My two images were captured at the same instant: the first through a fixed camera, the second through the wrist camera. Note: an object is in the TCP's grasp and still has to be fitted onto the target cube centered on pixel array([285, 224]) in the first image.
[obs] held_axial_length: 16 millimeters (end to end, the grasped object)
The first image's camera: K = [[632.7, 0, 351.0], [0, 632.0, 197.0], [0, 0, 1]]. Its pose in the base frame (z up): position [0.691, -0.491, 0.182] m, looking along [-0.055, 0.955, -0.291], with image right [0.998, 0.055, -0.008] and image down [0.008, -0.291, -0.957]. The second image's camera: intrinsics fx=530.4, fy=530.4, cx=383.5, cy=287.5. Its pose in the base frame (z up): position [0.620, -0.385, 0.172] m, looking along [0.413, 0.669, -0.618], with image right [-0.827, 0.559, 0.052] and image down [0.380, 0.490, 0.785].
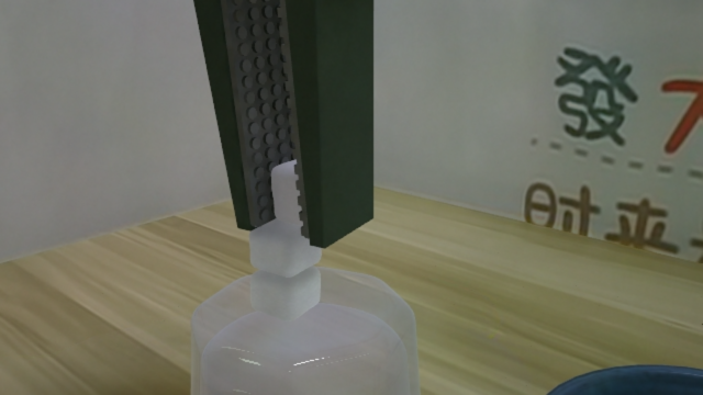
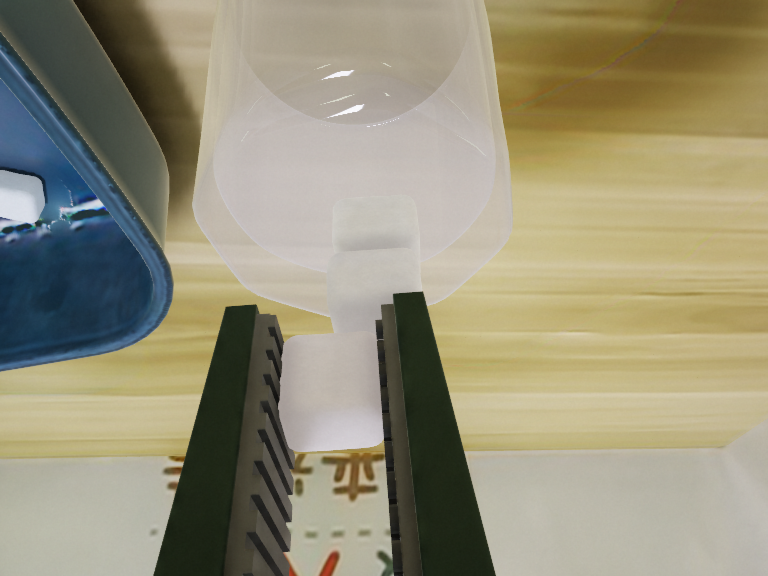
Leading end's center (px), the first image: [308, 220]
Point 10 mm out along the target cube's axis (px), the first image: [283, 191]
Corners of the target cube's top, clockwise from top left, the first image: [247, 227], [282, 213], [321, 222], [288, 237]
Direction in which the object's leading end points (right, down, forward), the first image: [0.06, 0.94, 0.32]
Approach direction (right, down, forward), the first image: [0.01, 0.96, 0.29]
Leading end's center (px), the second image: [333, 348]
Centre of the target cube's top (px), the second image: [377, 330]
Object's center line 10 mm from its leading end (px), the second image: [333, 400]
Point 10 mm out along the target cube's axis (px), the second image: [380, 382]
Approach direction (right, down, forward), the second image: [-0.05, -0.78, 0.62]
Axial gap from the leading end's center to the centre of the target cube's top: 2 mm
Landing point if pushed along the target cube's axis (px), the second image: [333, 336]
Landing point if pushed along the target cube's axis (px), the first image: [308, 228]

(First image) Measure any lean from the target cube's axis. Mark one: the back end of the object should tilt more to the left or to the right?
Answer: right

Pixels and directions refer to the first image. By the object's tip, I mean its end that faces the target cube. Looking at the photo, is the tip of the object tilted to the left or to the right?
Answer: To the right.

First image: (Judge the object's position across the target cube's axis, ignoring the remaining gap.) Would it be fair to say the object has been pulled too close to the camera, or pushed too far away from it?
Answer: pulled

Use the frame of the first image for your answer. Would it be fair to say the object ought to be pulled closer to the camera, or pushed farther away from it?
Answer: pushed

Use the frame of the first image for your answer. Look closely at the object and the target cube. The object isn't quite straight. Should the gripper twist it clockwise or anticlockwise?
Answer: anticlockwise

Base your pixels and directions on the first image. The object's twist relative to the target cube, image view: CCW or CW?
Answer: CW

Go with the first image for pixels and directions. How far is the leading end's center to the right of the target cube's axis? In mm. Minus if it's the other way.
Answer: 7

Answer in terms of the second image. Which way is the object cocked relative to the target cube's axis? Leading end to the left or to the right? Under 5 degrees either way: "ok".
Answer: ok
